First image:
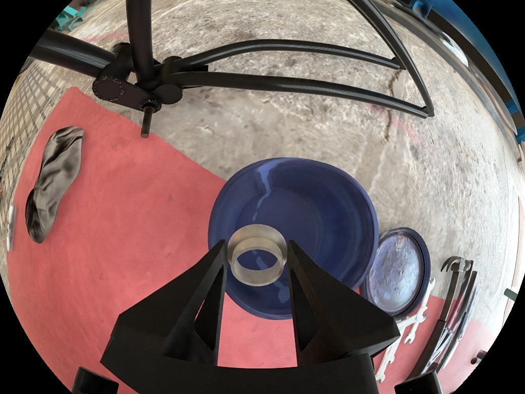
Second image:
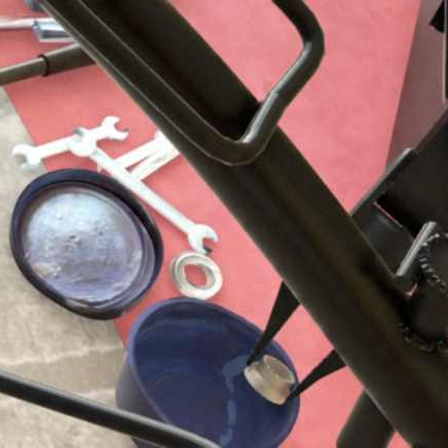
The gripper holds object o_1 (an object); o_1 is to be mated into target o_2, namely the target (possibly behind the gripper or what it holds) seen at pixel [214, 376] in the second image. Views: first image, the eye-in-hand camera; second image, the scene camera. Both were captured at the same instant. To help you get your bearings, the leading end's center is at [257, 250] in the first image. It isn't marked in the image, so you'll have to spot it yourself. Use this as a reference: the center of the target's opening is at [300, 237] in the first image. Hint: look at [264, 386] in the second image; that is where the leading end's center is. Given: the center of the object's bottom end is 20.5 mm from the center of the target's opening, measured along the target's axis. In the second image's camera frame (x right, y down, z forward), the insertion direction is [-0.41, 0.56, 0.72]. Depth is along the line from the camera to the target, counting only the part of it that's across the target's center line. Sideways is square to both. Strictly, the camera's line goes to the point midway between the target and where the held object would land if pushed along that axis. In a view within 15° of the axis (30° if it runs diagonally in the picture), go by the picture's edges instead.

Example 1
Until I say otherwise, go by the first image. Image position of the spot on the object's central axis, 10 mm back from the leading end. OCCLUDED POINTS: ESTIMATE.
[257, 259]
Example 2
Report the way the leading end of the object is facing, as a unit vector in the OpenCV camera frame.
[-0.02, -0.32, 0.95]
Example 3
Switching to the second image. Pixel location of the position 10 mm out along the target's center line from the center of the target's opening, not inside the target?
[219, 369]
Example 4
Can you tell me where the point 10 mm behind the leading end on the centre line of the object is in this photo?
[272, 376]
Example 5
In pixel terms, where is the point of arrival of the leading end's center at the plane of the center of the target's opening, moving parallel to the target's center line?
[252, 399]
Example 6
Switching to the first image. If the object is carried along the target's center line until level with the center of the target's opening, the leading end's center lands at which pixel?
[257, 247]
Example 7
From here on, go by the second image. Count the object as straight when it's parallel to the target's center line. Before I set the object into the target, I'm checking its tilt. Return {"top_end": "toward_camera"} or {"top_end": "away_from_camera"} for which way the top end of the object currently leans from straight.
{"top_end": "away_from_camera"}
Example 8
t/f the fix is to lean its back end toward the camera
true
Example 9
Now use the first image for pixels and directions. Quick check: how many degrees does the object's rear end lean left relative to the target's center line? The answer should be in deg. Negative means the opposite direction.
1
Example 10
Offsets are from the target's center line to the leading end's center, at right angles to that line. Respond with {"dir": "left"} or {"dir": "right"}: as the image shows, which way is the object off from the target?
{"dir": "left"}
